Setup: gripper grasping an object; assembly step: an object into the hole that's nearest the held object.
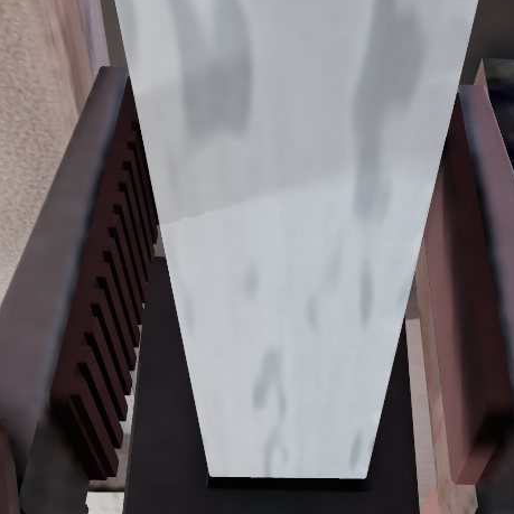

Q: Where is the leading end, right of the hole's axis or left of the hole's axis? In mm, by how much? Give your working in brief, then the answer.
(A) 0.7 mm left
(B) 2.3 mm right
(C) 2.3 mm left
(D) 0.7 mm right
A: Leading end at (289, 446), hole at (290, 450)
Gap along the axis ≈ 4.0 mm
Pushed straight in, it lands at (287, 451)
Its miss has a component of 2.4 px left
Scale that way ≈ 3.48 px/mm
Offset = 2.4 / 3.48 = 0.7 mm
So: A

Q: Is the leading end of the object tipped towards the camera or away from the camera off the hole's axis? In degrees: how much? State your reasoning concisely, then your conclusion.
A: Leading end at (289, 446)
50 mm back along its center line: (291, 341)
If it were straight, that would be at (312, 366)
The difference has a component of 19.5 px away from the camera
At about 3.98 px/mm, that's 19.5 / 3.98 = 4.9 mm
Its rear end leans asin(4.9 / 50) = 6° that way, so its leading end points towards the camera
So: 6 deg towards

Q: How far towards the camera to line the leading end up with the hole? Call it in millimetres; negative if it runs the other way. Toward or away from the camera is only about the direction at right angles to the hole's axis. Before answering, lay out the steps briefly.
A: Leading end at (289, 446), hole at (290, 450)
Gap along the axis ≈ 4.0 mm
Pushed straight in, it lands at (287, 451)
Its miss has a component of 1.1 px towards the camera
Scale that way ≈ 3.27 px/mm
Offset = 1.1 / 3.27 = 0.3 mm
So: -0.3

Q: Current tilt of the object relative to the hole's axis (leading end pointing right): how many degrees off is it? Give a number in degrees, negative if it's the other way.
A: 7

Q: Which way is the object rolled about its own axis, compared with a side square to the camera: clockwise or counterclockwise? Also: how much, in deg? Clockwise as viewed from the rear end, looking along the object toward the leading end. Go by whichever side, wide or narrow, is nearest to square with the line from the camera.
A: 0 deg

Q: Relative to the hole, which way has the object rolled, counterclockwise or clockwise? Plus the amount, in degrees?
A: 1 deg clockwise
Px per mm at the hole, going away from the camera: 3.3
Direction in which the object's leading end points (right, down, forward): [-0.07, 0.53, 0.84]
